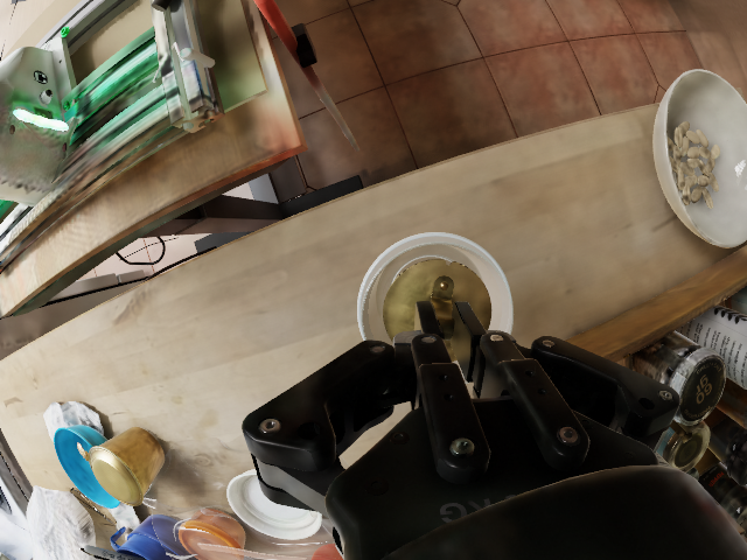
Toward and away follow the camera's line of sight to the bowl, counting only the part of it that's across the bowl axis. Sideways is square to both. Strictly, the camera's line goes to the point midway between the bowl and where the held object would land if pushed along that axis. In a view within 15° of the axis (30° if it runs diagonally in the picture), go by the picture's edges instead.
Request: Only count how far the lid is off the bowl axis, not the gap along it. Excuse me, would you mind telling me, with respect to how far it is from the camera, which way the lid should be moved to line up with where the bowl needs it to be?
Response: Farther from the camera
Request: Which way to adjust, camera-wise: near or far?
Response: Far.
